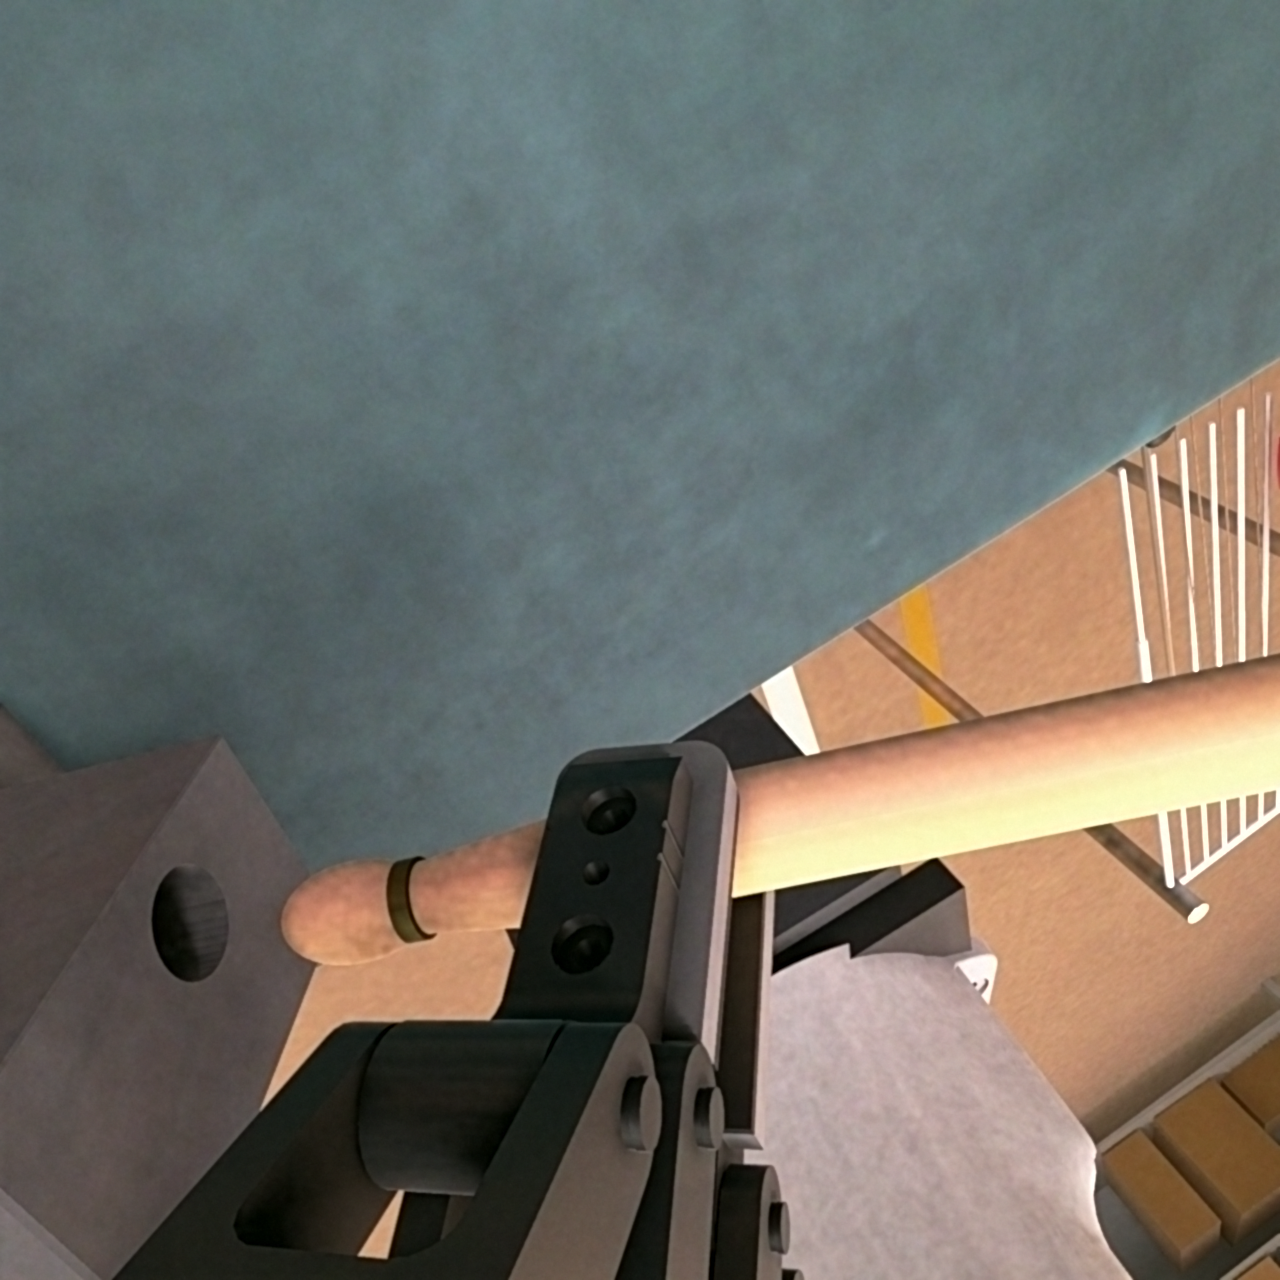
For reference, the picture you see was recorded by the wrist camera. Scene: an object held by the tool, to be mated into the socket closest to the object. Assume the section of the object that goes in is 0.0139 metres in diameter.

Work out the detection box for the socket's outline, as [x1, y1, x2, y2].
[151, 863, 228, 982]

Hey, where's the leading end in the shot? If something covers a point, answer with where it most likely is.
x=287, y=925

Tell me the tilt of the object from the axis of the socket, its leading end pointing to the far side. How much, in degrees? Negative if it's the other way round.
-0.6

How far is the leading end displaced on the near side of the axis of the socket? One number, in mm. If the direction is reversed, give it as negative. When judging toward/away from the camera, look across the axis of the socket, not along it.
0.3

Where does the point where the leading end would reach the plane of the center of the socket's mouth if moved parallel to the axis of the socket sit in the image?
x=193, y=945

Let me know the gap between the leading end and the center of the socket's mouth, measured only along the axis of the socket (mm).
15.0

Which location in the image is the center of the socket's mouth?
x=192, y=921

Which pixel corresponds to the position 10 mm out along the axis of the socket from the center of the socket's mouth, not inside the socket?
x=254, y=908

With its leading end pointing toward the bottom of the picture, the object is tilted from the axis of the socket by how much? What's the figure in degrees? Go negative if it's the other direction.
-0.3

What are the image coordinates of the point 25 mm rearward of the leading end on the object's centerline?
x=453, y=891
